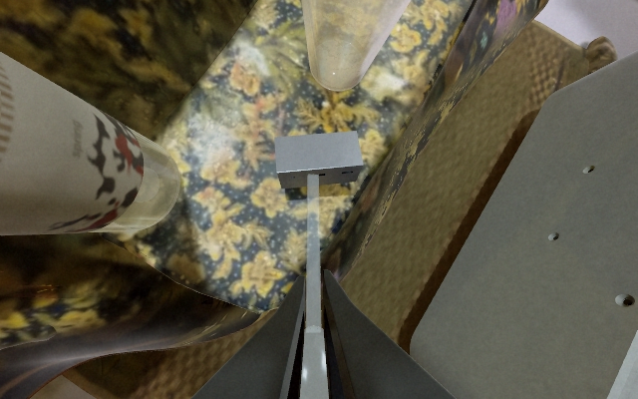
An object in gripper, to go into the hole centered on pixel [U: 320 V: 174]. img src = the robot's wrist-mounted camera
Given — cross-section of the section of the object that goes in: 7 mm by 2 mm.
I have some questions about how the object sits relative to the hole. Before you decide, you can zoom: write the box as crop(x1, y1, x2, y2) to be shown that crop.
crop(260, 130, 360, 230)
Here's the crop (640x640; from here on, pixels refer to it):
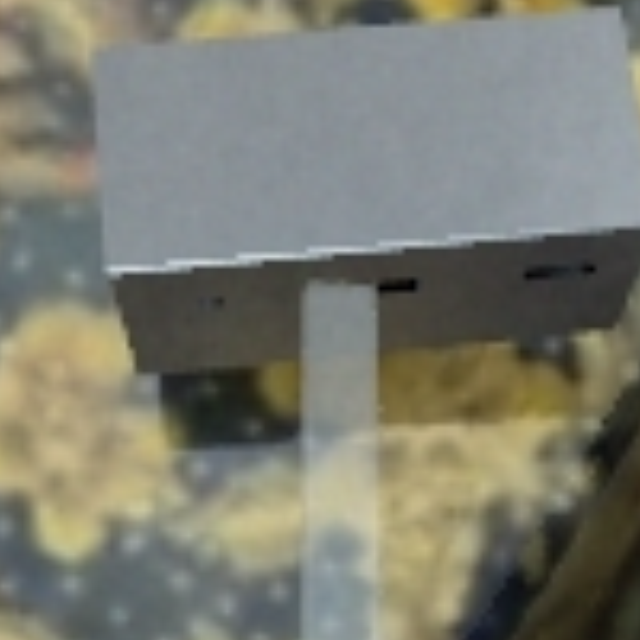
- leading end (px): (340, 286)
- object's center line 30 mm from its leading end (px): (341, 569)
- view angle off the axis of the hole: 65 degrees
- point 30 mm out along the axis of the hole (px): (424, 568)
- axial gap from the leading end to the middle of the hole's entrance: 3 mm
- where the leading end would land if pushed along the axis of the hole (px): (336, 260)

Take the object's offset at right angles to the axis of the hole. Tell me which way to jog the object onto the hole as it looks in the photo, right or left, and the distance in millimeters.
Right, 4 millimeters

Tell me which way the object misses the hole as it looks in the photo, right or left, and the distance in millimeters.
Left, 4 millimeters

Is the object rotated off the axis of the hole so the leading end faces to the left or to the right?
right

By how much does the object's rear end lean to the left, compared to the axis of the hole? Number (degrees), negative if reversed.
5

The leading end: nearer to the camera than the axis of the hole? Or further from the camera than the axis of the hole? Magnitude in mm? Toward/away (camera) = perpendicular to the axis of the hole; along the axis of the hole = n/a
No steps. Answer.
nearer, 8 mm

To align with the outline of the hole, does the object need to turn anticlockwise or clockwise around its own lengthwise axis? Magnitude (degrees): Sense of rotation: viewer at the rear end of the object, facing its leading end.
Can't tell exactly from this view: probably between 4 degrees clockwise and 37 degrees anticlockwise. A closer look or another angle would help.
